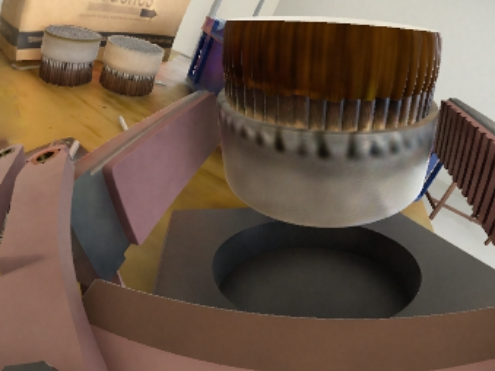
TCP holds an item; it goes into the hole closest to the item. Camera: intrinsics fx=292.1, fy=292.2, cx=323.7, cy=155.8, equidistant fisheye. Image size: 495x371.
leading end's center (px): [324, 161]
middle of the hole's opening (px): [317, 259]
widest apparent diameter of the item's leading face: 199 px
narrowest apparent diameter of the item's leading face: 104 px
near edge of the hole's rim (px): [312, 332]
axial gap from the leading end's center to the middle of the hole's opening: 38.3 mm
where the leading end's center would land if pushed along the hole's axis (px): [318, 244]
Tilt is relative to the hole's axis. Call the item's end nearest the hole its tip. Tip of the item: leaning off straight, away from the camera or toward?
Away
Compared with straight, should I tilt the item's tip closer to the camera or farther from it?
Closer to the camera.
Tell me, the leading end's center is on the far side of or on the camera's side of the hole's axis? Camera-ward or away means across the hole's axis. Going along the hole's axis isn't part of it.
far side
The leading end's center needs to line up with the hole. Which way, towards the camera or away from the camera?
towards
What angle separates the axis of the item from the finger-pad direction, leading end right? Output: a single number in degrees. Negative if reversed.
-1
